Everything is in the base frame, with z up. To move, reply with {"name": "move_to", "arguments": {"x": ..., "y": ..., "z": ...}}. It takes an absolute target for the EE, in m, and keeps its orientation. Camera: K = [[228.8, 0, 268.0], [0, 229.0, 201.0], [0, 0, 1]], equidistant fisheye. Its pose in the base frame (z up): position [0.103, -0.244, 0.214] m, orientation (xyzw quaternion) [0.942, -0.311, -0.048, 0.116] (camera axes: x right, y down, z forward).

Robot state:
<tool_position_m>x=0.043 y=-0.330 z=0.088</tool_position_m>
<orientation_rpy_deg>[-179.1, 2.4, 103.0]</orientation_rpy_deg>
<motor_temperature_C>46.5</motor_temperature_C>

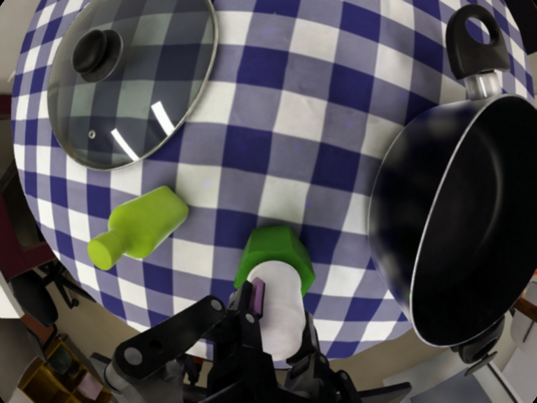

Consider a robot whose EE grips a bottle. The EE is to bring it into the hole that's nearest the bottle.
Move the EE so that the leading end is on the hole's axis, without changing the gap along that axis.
{"name": "move_to", "arguments": {"x": 0.042, "y": -0.332, "z": 0.088}}
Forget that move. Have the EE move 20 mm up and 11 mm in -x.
{"name": "move_to", "arguments": {"x": 0.032, "y": -0.330, "z": 0.108}}
